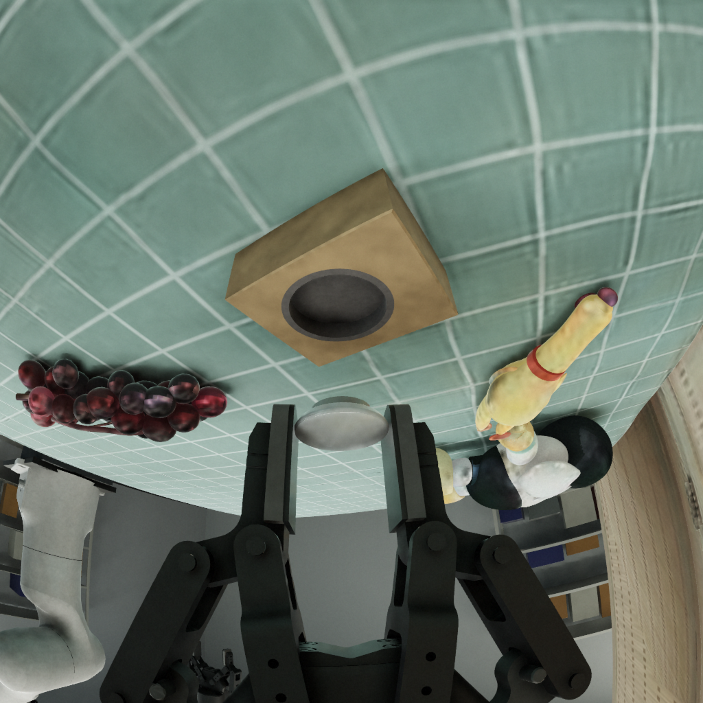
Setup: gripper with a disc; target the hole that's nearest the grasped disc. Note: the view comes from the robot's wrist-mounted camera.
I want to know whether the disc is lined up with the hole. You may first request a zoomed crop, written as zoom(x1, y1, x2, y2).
zoom(200, 190, 470, 460)
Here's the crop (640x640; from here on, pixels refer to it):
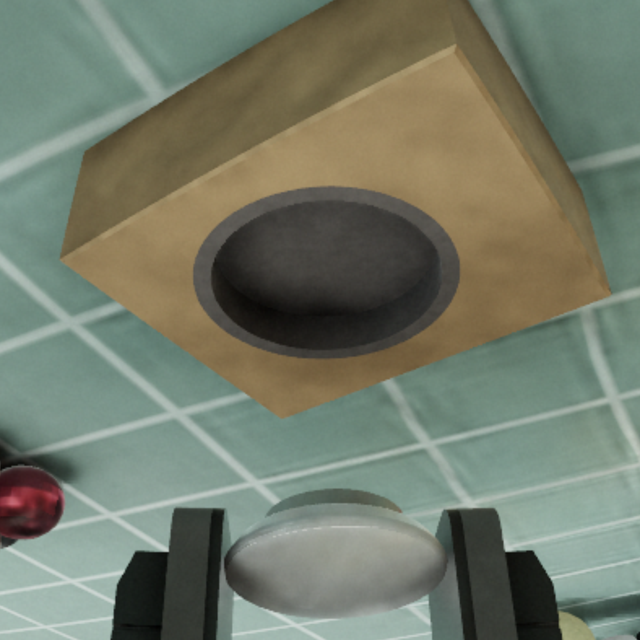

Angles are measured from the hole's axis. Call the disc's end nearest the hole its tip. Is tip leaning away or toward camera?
away

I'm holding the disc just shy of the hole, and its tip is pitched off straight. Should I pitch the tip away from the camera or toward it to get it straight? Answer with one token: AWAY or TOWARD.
TOWARD

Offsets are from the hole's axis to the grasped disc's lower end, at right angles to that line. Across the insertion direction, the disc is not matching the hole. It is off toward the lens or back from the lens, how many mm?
Back from the lens, 14.8 mm.

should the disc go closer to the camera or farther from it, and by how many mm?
closer to the camera, 14.8 mm

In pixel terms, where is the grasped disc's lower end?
(334, 524)

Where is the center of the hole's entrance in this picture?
(326, 282)

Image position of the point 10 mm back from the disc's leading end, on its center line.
(336, 592)

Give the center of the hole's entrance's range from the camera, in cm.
12.1 cm

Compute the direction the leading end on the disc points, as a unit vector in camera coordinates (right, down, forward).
[-0.04, -0.79, 0.61]

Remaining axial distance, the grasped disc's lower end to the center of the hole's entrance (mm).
29.9 mm

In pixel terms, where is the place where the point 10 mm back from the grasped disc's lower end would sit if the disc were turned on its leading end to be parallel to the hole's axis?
(336, 594)

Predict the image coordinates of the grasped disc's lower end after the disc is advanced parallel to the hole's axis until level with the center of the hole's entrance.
(327, 344)
